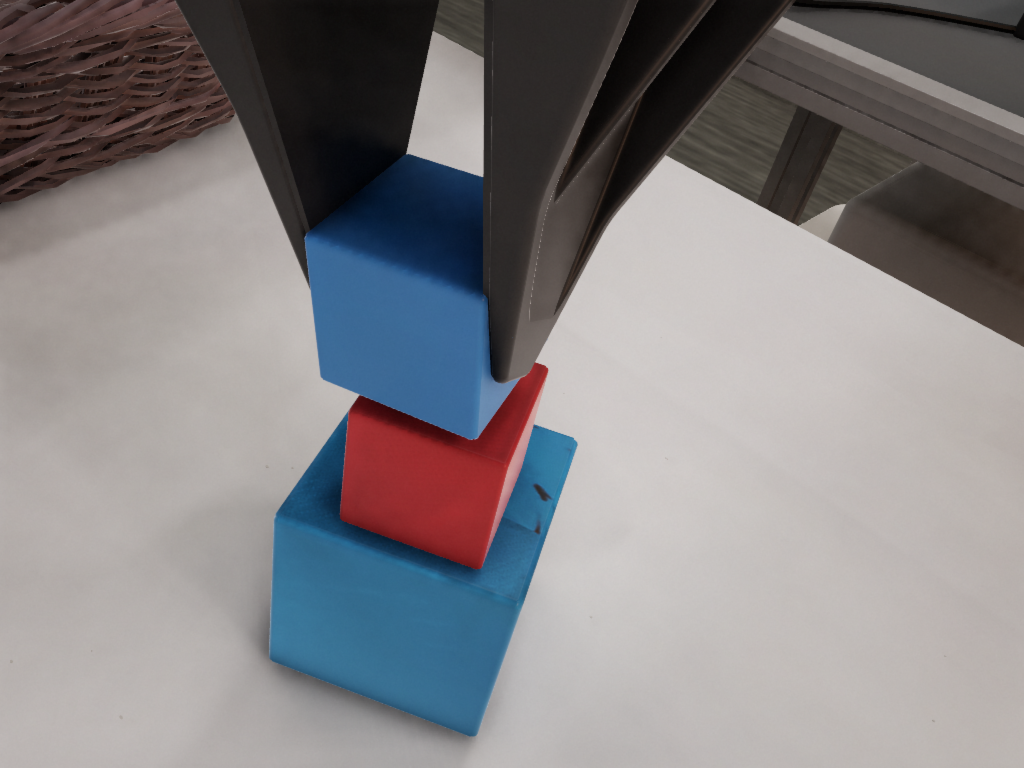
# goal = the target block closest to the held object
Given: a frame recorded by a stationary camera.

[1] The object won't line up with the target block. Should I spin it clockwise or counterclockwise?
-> Spin it 9° counterclockwise.
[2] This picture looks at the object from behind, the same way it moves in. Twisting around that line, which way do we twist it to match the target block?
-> Counterclockwise.
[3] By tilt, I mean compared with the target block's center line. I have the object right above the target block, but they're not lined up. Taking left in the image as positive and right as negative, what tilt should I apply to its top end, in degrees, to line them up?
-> -7°
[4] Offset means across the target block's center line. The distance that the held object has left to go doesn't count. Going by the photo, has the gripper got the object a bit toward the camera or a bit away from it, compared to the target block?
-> A bit toward the camera, 1 mm.
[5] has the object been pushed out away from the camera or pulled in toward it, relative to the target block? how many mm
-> pulled in toward the camera, 1 mm
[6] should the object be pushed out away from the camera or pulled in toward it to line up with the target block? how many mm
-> pushed out away from the camera, 1 mm
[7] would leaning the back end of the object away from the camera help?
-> yes
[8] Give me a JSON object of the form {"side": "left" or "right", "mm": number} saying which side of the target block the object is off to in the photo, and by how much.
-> {"side": "left", "mm": 4}
